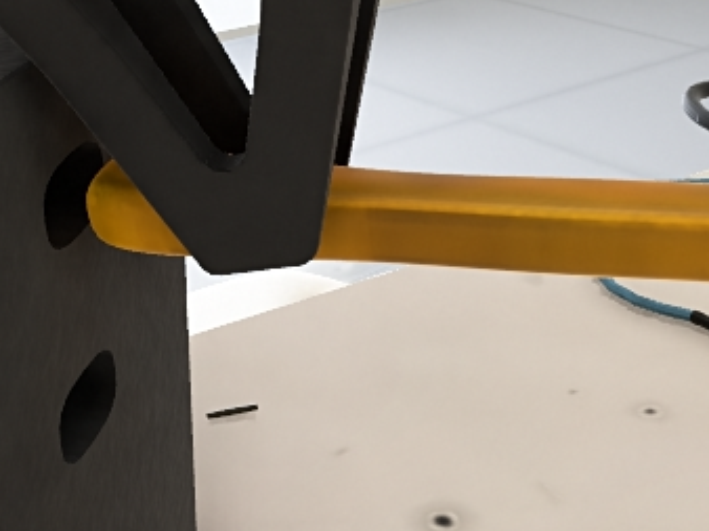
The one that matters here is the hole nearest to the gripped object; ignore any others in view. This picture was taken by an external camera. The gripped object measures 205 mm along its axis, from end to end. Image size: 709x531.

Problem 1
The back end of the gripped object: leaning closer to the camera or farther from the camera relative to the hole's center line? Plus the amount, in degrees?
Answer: Farther, 3 deg
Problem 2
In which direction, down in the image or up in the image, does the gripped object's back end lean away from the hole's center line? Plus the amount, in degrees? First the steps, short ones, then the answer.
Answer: Leading end at (96, 194)
50 mm back along its center line: (475, 220)
If it were straight, that would be at (473, 229)
The difference has a component of 9.9 px up in the image
At about 8.12 px/mm, that's 9.9 / 8.12 = 1.2 mm
Its back end leans asin(1.2 / 50) = 1° that way, so its leading end points down in the image
Final answer: Up, 1 deg
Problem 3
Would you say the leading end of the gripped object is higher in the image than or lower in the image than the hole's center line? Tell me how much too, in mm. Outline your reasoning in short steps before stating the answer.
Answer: Leading end at (96, 194), hole at (75, 193)
Gap along the axis ≈ 2.7 mm
Pushed straight in, it lands at (77, 193)
Its miss has a component of 0.4 px up in the image
Scale that way ≈ 7.57 px/mm
Offset = 0.4 / 7.57 = 0.1 mm
Final answer: Higher, 0.1 mm
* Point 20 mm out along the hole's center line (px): (219, 206)
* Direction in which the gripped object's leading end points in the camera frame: [-0.98, -0.04, 0.21]
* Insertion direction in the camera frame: [-0.96, -0.05, 0.26]
